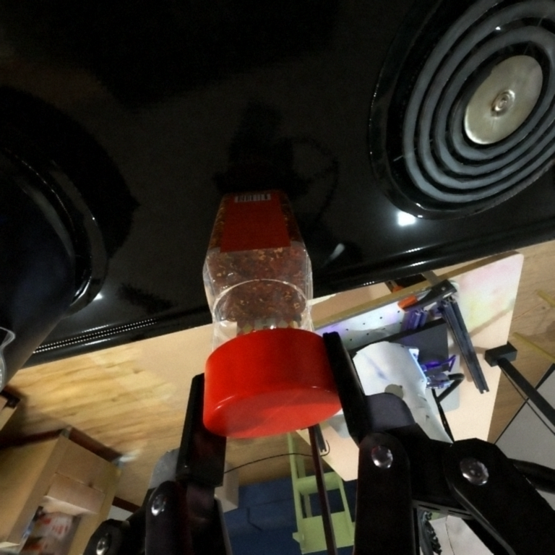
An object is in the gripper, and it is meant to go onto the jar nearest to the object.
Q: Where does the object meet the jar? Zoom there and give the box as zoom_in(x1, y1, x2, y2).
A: zoom_in(160, 230, 400, 470)
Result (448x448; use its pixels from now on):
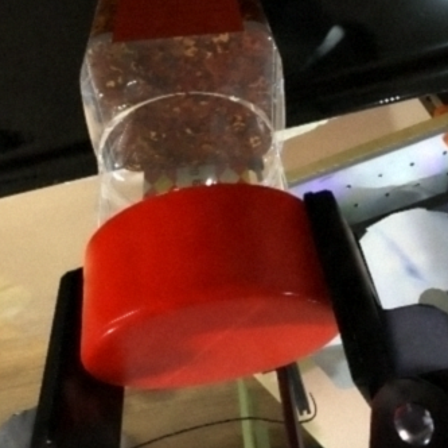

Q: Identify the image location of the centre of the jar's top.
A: (195, 228)

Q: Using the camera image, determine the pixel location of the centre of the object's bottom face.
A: (205, 249)

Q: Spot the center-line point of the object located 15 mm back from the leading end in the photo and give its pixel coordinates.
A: (214, 314)

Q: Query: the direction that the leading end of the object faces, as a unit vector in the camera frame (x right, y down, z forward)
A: [-0.15, -0.70, 0.70]

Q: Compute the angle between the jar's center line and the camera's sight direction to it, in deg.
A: 53

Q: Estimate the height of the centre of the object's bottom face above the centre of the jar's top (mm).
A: 5.6

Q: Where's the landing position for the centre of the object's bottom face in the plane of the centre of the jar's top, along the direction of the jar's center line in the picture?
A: (204, 230)

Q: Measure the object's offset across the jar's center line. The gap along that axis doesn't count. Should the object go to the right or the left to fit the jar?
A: It should go to the left.

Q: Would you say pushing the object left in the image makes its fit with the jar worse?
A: No

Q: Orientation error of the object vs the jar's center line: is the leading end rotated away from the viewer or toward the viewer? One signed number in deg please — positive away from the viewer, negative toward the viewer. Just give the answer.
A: -9

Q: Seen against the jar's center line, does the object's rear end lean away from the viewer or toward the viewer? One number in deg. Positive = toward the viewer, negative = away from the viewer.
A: -9

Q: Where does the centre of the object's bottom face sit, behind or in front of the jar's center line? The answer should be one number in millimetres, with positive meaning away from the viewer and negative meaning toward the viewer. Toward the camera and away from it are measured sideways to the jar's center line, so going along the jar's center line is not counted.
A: +0.8

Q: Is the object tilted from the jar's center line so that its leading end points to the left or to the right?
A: Left

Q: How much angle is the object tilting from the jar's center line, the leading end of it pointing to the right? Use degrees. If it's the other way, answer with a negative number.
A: -3

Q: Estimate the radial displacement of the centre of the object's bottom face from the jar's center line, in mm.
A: 2.3
